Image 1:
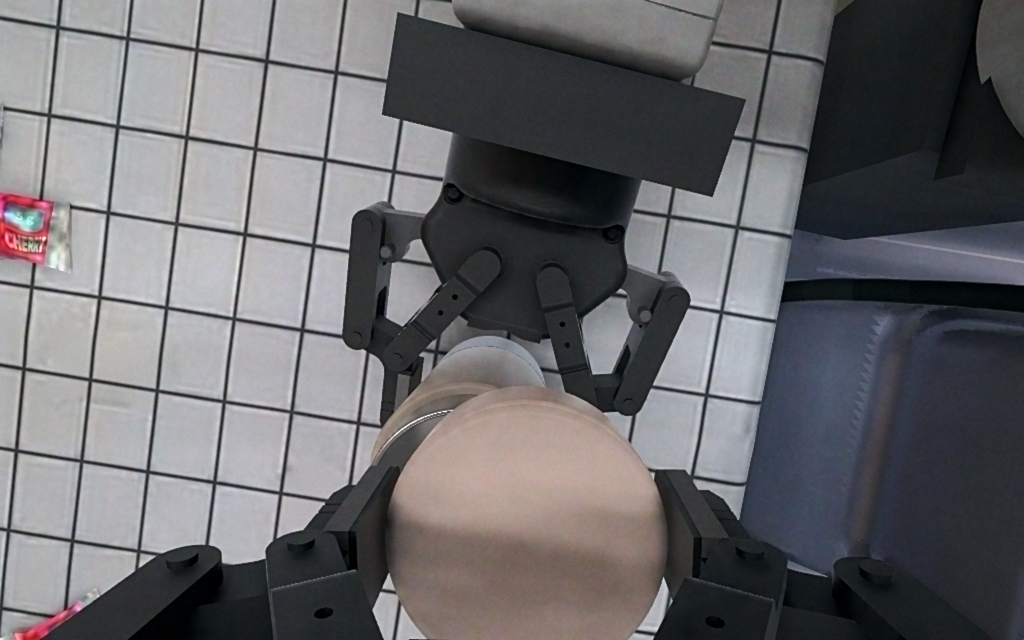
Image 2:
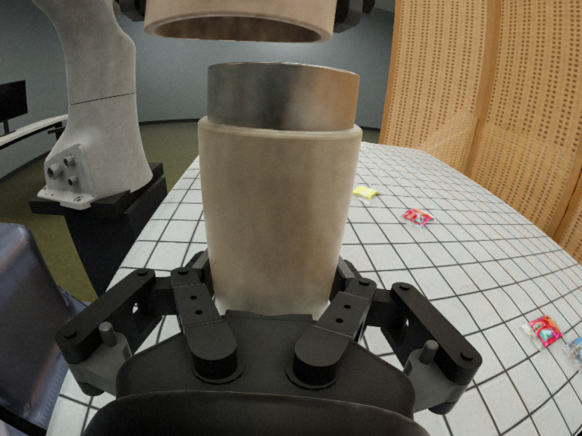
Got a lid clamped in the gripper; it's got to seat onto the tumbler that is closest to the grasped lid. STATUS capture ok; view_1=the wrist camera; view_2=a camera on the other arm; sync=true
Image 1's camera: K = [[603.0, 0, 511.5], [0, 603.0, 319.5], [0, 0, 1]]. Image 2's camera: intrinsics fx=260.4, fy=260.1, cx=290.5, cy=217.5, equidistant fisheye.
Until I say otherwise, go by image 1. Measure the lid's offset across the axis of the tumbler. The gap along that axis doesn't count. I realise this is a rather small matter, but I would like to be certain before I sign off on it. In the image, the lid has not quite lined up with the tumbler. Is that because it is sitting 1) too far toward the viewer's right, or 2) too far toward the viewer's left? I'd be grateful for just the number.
1
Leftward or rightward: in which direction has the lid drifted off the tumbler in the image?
Rightward
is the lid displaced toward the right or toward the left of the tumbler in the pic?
toward the right
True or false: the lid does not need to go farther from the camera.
False
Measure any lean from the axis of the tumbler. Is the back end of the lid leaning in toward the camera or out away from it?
toward
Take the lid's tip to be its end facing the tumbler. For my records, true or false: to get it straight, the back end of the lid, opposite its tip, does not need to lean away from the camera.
False
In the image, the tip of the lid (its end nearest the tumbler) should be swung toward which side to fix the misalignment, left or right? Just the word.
left
